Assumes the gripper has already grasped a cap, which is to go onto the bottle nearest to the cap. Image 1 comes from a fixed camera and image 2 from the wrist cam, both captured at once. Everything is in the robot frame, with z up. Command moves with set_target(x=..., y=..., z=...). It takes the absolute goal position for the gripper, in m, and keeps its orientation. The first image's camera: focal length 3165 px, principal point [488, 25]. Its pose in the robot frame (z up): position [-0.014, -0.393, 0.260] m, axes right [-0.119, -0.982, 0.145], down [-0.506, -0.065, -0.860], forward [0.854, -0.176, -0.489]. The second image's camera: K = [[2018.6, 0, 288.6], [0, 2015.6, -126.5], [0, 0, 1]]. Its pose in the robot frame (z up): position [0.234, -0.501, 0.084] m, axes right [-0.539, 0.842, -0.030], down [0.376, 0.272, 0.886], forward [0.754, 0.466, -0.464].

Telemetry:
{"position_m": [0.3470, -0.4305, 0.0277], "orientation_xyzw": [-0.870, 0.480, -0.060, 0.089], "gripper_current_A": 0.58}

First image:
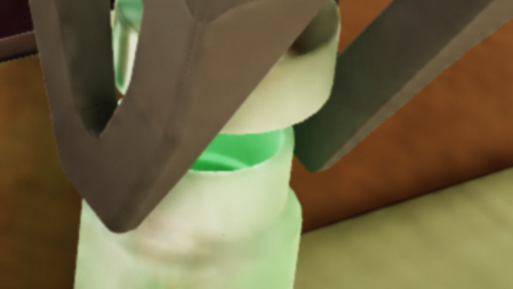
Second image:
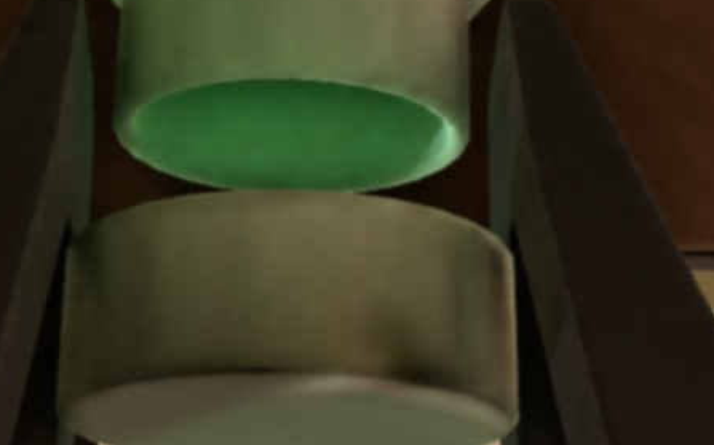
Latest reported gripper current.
0.58 A
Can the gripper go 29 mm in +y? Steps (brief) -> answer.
Now at [0.3470, -0.4305, 0.0277]
Move by [0.0000, 0.0290, 0.0000]
x: 0.3470 + 0.0000 = 0.3470
y: -0.4305 + 0.0290 = -0.4015
z: 0.0277 + 0.0000 = 0.0277
Final answer: set_target(x=0.3470, y=-0.4015, z=0.0277)
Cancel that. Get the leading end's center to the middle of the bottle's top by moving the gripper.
set_target(x=0.3496, y=-0.4291, z=0.0184)
